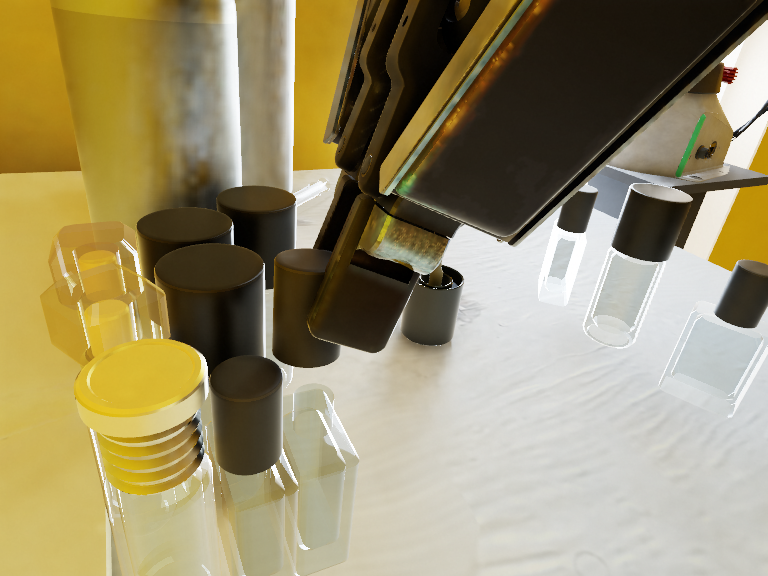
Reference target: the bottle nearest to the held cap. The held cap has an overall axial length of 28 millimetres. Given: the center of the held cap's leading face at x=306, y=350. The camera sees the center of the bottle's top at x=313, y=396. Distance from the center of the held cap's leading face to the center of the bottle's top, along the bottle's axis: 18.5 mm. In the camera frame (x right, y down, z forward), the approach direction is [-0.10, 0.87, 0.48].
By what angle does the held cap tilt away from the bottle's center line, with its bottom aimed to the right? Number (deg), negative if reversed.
-1

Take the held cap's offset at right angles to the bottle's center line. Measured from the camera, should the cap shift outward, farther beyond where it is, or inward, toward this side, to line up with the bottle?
Outward

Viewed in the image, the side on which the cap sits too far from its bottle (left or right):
Left

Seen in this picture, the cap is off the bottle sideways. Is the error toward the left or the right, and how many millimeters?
Toward the left, 2.6 mm

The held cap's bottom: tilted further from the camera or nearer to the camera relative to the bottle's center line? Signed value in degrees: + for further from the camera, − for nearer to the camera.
-7

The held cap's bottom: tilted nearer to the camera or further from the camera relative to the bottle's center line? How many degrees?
nearer, 7°
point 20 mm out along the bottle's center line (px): x=316, y=342
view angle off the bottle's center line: 49°
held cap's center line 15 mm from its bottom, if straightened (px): x=308, y=305
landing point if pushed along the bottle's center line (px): x=305, y=400
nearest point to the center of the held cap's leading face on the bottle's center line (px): x=315, y=347
